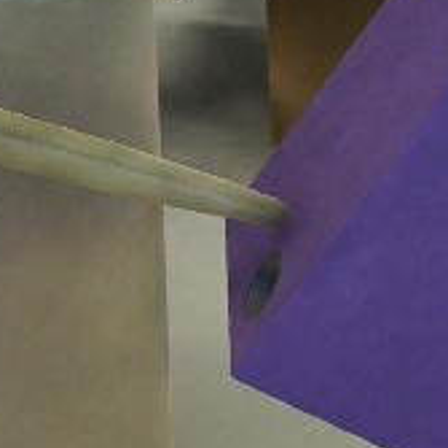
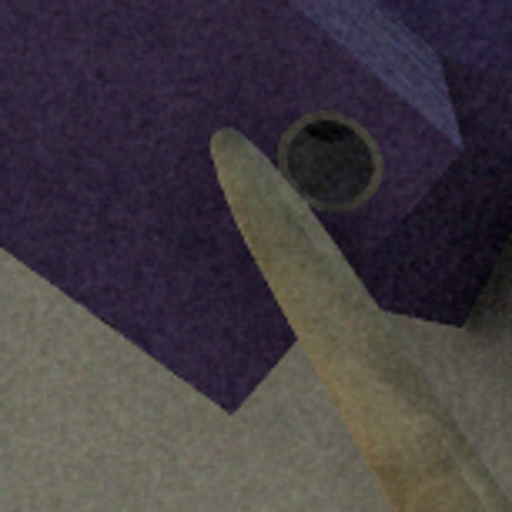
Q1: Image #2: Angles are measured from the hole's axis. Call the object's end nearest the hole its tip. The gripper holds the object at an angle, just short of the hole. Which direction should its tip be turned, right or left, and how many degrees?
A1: Right, 10 degrees
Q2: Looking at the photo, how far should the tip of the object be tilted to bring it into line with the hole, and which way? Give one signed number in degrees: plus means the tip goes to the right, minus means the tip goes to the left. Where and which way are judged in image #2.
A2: 10°
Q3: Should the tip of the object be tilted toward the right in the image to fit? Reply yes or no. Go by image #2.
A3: yes
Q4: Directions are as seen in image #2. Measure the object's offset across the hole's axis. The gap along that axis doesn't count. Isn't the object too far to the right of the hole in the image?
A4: No
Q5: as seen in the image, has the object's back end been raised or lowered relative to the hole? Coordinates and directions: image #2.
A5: it's been lowered.
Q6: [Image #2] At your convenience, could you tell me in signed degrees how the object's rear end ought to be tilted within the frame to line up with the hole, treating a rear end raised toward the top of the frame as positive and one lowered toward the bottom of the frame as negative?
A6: +5°
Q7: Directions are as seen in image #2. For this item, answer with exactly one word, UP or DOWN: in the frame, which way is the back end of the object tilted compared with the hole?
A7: DOWN
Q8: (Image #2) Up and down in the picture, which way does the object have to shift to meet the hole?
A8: Down
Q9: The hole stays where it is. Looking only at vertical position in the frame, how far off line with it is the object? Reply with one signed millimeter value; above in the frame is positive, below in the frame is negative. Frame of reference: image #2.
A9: +2 mm
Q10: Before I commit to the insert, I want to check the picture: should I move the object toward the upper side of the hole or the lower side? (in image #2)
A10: Move it toward the lower side in the picture.
